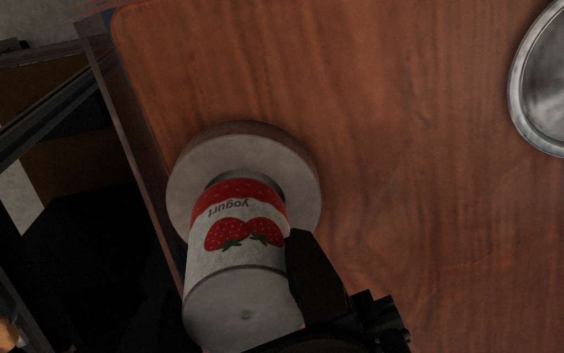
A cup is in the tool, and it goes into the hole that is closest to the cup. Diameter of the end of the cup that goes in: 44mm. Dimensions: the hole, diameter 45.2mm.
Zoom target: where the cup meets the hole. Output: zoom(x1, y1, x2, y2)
zoom(120, 23, 450, 353)
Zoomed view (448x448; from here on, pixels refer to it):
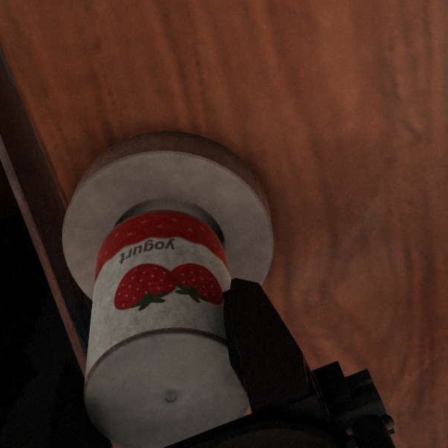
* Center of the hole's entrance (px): (167, 248)
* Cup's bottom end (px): (161, 263)
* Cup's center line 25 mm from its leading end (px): (164, 310)
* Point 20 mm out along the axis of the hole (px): (163, 278)
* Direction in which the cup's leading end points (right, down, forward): [-0.12, -0.51, 0.85]
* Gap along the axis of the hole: 29 mm
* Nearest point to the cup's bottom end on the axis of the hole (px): (162, 292)
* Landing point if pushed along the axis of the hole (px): (167, 221)
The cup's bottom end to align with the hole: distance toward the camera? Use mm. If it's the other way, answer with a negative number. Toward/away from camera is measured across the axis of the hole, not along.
-12
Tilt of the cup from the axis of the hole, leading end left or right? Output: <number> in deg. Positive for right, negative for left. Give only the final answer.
-7
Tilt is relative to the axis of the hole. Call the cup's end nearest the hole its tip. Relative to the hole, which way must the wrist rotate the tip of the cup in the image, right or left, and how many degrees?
Right, 7 degrees
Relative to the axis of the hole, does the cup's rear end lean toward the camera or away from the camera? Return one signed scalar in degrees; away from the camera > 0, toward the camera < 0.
1
